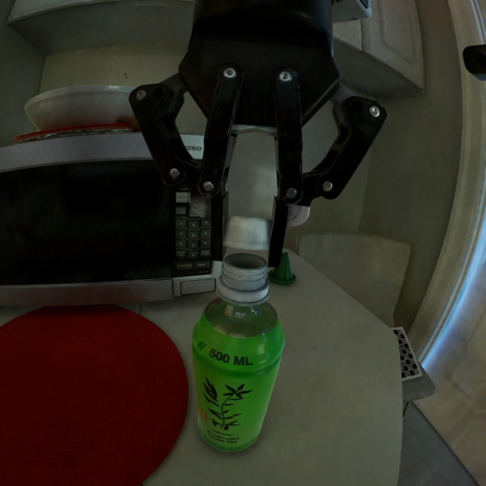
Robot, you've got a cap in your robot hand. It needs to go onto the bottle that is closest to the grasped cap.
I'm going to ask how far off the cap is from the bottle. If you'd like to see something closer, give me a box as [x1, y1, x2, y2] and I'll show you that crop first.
[210, 200, 310, 300]
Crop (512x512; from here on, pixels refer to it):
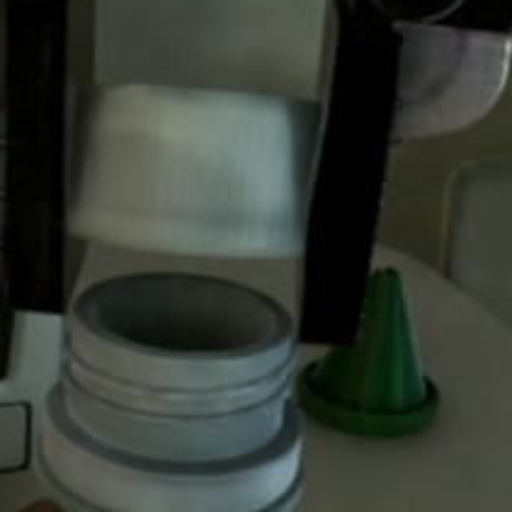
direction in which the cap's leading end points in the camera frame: [-0.08, 0.99, 0.09]
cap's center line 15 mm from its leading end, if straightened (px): (200, 115)
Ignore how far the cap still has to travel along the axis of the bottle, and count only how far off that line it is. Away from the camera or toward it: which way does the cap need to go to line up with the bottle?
toward
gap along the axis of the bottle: 7.2 mm
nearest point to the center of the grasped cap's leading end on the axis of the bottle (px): (189, 252)
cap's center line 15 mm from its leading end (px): (199, 111)
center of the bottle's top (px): (183, 311)
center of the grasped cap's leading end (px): (188, 241)
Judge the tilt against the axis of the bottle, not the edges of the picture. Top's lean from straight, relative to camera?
14° away from the camera.
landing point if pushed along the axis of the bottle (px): (183, 299)
